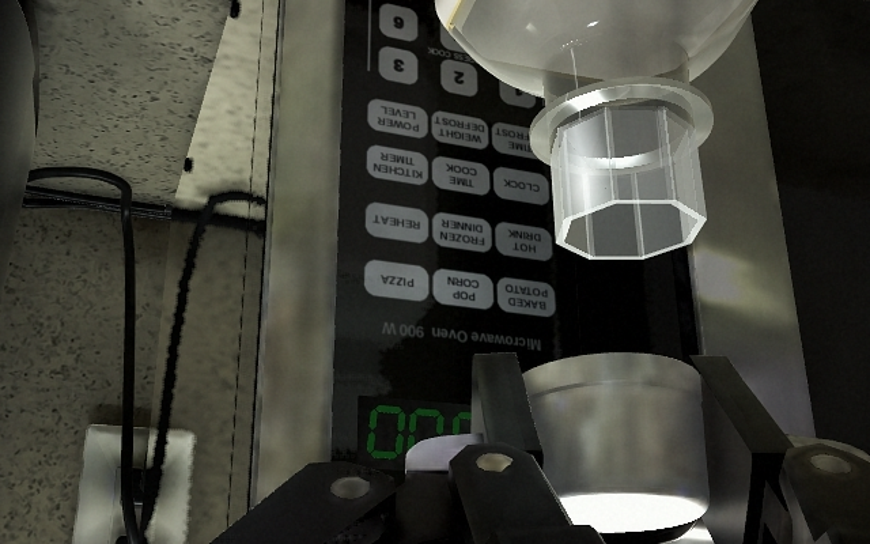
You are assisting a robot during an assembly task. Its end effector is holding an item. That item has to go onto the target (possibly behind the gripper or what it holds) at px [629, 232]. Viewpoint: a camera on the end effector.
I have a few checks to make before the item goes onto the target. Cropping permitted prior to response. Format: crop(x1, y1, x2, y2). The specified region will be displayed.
crop(320, 4, 860, 544)
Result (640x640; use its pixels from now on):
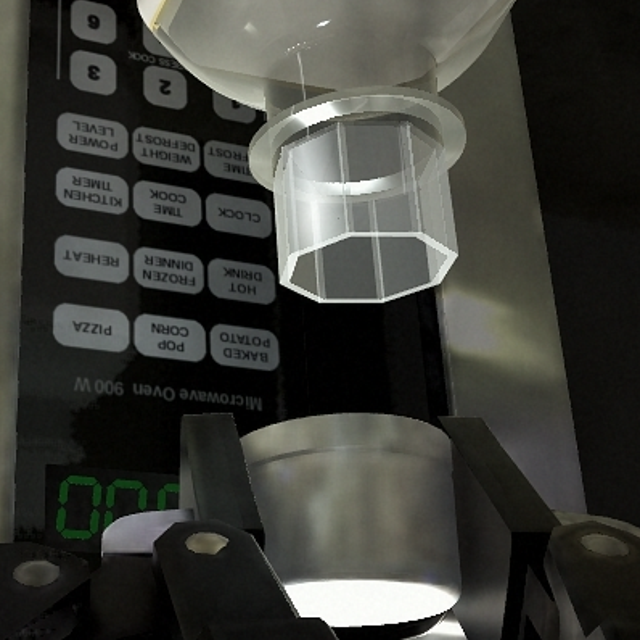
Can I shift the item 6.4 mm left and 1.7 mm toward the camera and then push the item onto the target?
Not yet. That move goes the wrong way. Swing the item's rear end 4° away from the camera, pivoting on its leading end. Shift the item 6.4 mm right and 1.7 mm toward the camera. Then slide it straight on.
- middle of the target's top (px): (366, 270)
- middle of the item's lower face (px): (336, 452)
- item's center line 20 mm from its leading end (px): (347, 594)
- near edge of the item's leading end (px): (331, 411)
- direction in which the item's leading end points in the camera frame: [0.00, -0.90, 0.44]
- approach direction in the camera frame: [-0.01, -0.93, 0.38]
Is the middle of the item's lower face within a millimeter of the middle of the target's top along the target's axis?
no
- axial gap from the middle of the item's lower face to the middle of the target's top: 26.9 mm
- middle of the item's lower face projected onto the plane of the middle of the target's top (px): (323, 278)
